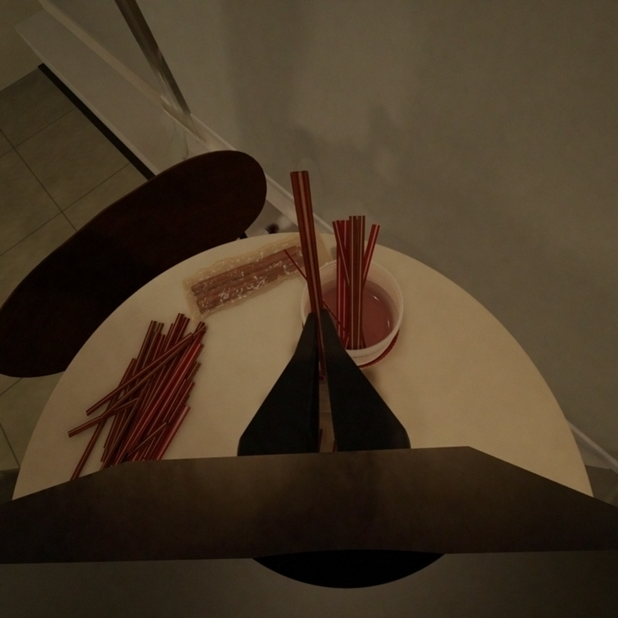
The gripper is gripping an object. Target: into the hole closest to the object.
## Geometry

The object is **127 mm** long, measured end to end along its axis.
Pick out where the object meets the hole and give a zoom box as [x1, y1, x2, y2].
[280, 330, 380, 430]
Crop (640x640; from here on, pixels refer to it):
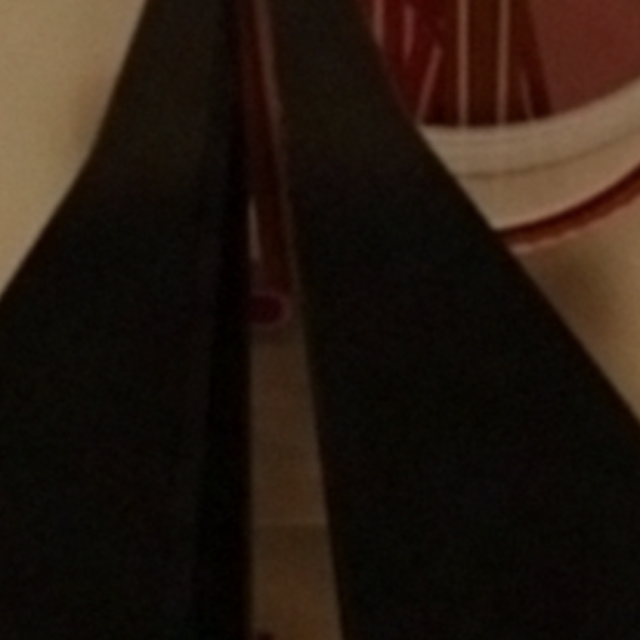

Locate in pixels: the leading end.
(295, 284)

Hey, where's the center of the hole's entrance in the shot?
(247, 310)

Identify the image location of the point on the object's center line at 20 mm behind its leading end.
(279, 170)

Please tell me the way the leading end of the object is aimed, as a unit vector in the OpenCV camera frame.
[0.11, 0.68, 0.72]

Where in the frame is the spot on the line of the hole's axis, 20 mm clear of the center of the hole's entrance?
(226, 223)

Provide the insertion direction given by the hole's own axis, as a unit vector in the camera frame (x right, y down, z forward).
[0.13, 0.63, 0.77]

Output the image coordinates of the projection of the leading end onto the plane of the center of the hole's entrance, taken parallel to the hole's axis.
(313, 377)

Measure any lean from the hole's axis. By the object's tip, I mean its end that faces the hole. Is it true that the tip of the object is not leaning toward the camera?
No

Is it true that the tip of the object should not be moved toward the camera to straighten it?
Yes

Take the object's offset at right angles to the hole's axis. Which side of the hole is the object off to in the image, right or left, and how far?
Right, 5.5 mm

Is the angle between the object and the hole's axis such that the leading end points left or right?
Left

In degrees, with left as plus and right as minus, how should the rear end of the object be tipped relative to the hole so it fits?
+2°

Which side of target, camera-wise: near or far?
Near.
